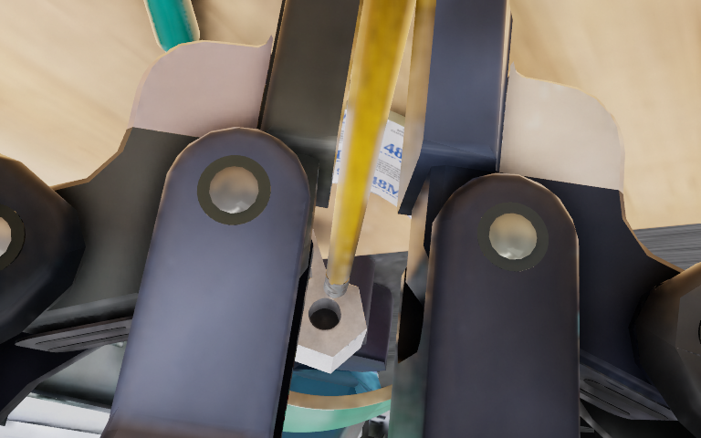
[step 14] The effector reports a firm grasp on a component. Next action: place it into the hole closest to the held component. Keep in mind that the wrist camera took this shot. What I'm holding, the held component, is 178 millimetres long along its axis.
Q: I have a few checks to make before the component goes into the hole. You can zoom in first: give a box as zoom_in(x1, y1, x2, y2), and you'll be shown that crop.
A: zoom_in(290, 250, 390, 350)
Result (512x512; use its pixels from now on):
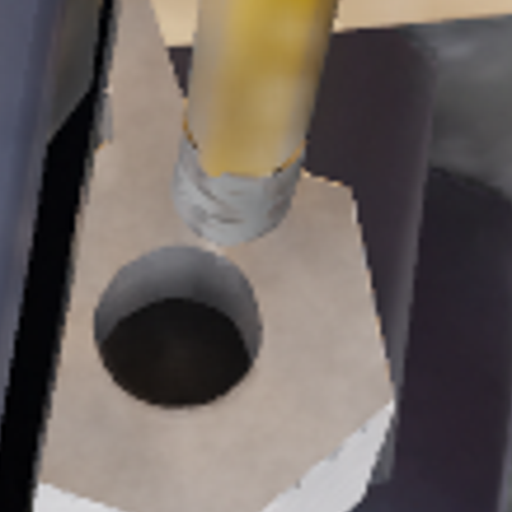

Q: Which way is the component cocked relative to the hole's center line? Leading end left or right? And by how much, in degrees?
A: left, 1 degree

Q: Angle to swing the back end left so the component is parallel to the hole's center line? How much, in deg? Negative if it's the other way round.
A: 1

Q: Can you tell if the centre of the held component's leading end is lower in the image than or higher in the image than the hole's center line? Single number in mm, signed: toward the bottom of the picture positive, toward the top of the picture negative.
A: -1.3

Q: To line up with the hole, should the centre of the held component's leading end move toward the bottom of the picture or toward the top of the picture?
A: down
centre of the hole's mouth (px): x=179, y=326
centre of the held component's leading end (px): x=232, y=187
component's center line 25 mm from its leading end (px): x=255, y=64
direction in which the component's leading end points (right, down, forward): [-0.07, 0.38, 0.92]

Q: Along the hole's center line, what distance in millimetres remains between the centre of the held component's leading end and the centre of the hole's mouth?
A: Can't tell exactly when looking along the axis: probably 19 to 45 mm. A look from the side would settle it.
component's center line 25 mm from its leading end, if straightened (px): x=247, y=65
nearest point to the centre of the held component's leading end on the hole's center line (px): x=189, y=205
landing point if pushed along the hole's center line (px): x=216, y=310
